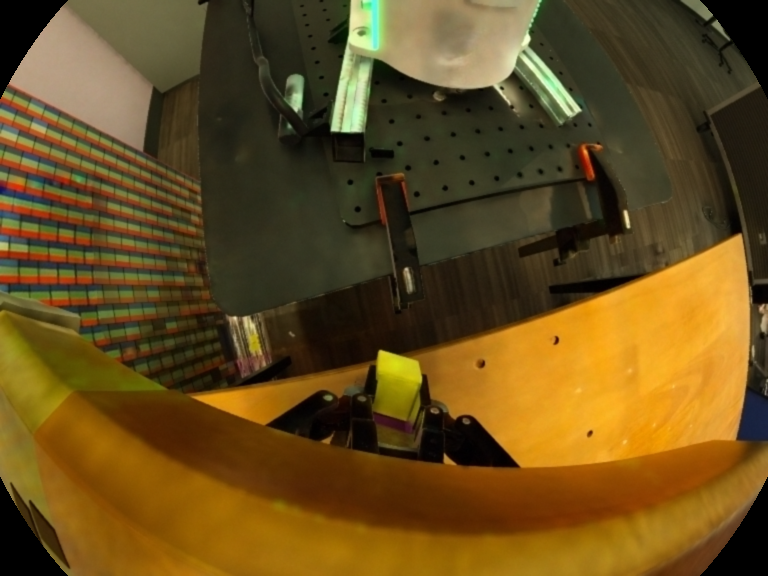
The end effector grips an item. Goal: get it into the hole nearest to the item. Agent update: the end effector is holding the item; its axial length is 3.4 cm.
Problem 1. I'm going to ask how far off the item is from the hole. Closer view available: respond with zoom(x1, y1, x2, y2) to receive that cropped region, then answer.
zoom(330, 340, 440, 450)
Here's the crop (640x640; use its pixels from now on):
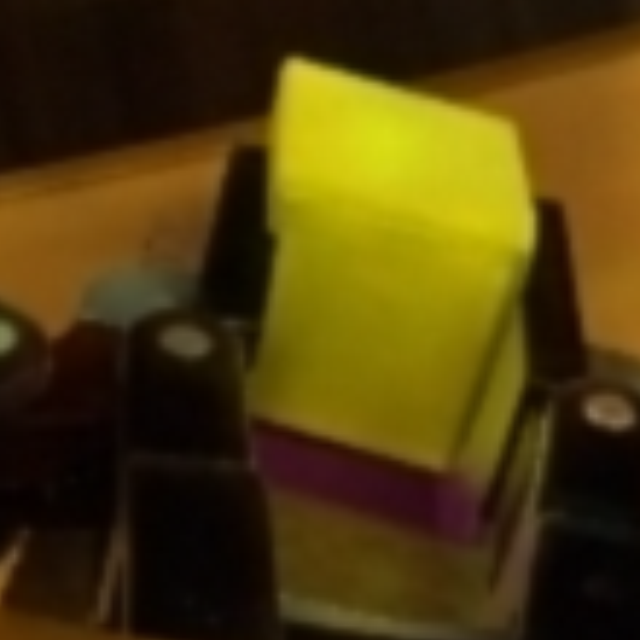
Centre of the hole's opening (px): (354,426)
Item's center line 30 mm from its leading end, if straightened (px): (393,180)
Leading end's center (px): (340,370)
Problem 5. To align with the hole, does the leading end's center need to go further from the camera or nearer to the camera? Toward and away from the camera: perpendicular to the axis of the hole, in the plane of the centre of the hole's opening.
Nearer
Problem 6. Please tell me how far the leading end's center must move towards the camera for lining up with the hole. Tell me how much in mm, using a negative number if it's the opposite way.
3.6
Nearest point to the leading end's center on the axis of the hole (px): (363,396)
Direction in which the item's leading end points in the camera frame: [-0.20, 0.92, 0.33]
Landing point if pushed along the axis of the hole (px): (331,400)
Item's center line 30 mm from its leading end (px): (393,181)
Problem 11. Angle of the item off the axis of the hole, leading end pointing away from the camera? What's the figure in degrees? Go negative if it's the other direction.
0
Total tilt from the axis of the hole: 0 deg
